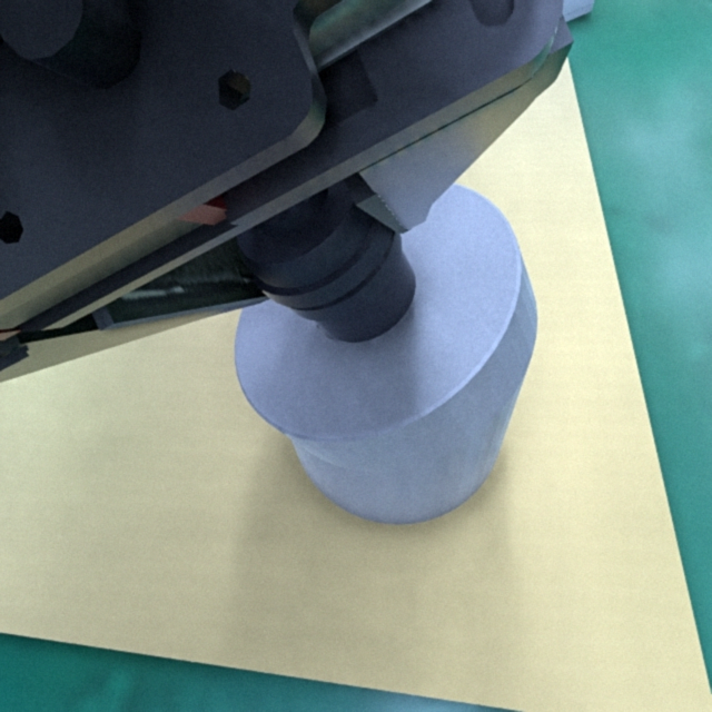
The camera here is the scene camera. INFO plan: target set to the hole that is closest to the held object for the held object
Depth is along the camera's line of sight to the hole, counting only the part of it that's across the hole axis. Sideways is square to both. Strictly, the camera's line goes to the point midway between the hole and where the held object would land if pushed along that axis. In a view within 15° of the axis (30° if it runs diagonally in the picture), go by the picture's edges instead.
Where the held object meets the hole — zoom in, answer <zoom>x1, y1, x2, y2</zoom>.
<zoom>220, 160, 480, 420</zoom>
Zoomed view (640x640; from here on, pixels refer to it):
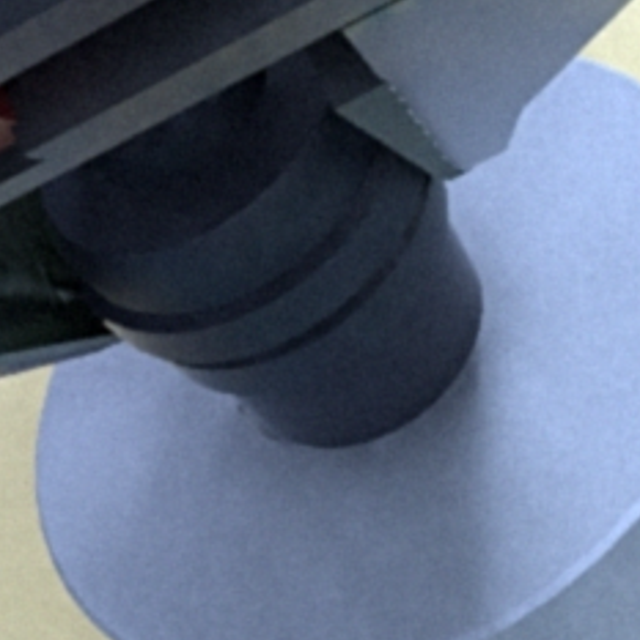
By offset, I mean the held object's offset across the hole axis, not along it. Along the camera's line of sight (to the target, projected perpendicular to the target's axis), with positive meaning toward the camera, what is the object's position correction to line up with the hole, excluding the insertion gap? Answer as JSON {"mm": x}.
{"mm": -4.2}
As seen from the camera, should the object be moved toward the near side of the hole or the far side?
far
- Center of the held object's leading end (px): x=357, y=330
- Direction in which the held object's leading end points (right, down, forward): [0.43, 0.43, 0.79]
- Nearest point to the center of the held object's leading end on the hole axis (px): x=335, y=313
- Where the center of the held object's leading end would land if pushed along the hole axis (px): x=370, y=347
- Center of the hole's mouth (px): x=348, y=330
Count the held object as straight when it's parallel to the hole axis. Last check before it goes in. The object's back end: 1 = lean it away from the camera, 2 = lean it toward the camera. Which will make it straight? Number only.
1
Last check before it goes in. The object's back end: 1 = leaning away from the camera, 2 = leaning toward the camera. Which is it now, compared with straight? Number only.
2
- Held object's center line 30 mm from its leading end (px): x=216, y=154
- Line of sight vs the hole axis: 46 deg
